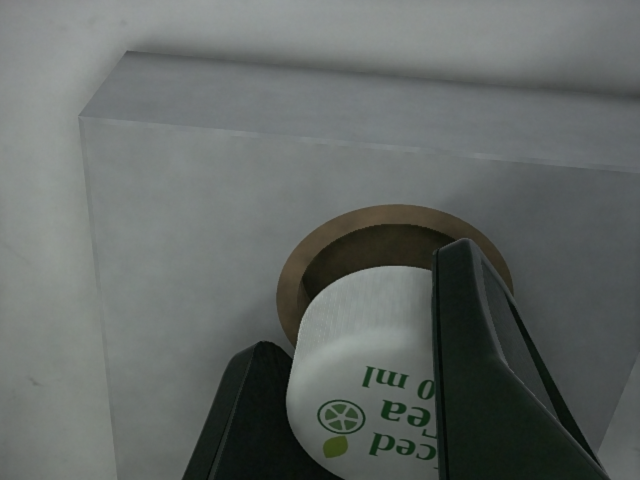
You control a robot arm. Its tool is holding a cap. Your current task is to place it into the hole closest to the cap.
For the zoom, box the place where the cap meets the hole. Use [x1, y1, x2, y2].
[210, 140, 550, 480]
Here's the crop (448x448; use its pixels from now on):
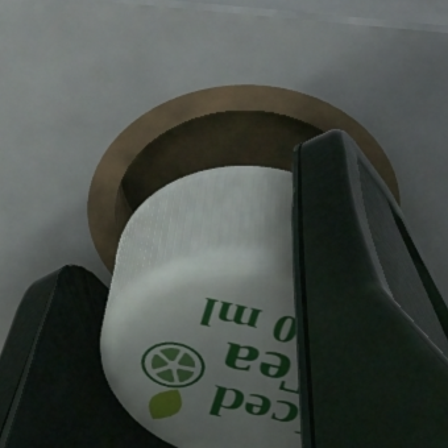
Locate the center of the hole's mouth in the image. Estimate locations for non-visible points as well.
(242,217)
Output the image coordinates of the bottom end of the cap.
(248,274)
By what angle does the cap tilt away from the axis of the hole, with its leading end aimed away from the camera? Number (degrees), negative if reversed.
1
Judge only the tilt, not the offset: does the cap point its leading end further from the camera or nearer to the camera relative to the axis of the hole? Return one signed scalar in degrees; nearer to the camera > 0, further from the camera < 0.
-1
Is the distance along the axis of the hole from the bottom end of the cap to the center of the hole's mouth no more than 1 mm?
No
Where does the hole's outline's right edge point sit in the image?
(371,212)
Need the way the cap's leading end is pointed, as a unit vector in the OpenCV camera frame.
[0.13, -0.54, 0.83]
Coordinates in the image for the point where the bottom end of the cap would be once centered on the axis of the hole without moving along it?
(244,274)
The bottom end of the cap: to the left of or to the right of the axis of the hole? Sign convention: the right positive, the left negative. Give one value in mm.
0.5
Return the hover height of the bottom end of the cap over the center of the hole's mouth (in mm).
10.4 mm
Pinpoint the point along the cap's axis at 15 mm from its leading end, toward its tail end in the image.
(242,371)
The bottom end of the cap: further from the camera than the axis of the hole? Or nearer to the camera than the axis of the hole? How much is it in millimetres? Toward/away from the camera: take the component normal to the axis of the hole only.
0.0 mm
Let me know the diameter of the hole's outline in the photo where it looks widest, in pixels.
257 px
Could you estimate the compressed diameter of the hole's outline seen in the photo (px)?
200 px
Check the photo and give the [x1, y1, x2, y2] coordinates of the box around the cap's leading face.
[117, 164, 385, 369]
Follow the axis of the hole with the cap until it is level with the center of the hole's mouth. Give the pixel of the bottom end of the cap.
(245,217)
